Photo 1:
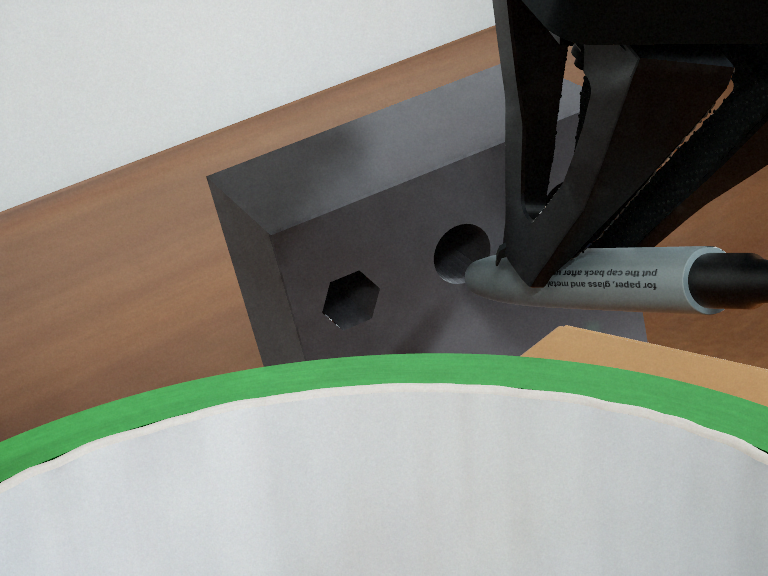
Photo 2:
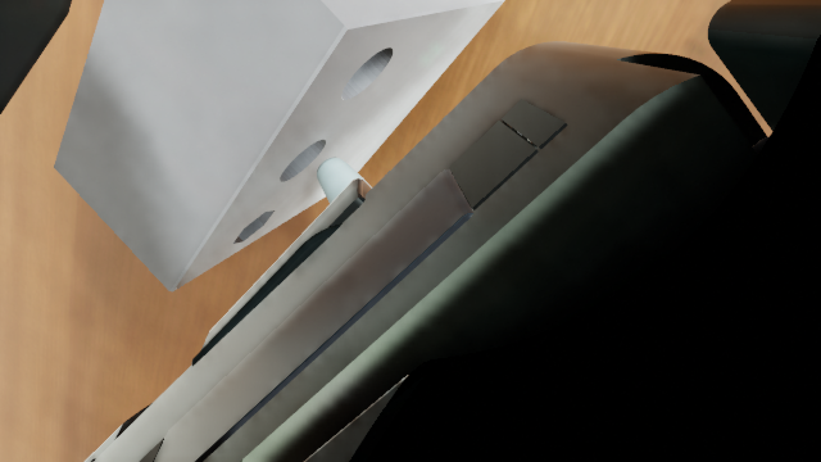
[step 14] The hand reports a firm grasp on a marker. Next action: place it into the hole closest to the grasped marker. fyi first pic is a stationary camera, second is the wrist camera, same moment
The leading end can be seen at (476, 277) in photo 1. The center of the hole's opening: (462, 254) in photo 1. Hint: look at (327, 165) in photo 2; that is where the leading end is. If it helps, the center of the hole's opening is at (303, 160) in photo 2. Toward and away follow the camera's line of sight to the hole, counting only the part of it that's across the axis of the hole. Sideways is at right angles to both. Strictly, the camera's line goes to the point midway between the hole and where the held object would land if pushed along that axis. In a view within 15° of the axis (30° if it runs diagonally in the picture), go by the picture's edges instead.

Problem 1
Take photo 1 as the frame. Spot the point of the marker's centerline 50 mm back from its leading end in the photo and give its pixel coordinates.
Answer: (596, 278)
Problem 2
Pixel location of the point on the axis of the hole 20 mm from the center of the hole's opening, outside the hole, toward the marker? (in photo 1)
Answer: (503, 283)
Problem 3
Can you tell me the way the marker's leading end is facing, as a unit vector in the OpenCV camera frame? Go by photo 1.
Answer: [-0.43, -0.01, 0.90]
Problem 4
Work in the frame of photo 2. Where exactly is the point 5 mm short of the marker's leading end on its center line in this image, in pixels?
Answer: (337, 179)
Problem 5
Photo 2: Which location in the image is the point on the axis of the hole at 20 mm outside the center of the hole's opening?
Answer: (359, 220)
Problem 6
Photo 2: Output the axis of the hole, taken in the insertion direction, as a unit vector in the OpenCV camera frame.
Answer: [-0.68, -0.73, 0.00]
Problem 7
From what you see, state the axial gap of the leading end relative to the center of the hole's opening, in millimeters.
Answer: 4 mm
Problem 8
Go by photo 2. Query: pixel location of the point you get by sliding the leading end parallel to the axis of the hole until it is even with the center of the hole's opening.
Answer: (316, 153)
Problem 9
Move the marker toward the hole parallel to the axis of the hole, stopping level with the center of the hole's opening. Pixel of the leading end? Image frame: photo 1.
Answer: (468, 271)
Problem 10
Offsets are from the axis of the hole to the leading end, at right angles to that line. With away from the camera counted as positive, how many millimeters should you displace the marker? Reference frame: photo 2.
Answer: -4 mm
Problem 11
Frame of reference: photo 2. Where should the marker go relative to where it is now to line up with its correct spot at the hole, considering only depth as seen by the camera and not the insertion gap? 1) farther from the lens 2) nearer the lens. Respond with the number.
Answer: 2
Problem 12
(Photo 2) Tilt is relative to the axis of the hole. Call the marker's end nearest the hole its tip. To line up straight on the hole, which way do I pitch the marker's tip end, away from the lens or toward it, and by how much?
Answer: Toward the lens, 19°
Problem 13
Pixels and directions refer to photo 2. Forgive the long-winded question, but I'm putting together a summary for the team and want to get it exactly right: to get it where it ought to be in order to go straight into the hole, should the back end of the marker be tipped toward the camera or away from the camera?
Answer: Away
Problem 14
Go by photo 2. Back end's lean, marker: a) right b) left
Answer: b
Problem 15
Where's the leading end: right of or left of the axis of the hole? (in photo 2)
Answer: right
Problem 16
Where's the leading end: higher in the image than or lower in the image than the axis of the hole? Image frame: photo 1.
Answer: lower
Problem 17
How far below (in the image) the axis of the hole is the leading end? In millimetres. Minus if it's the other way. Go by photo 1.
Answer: 3
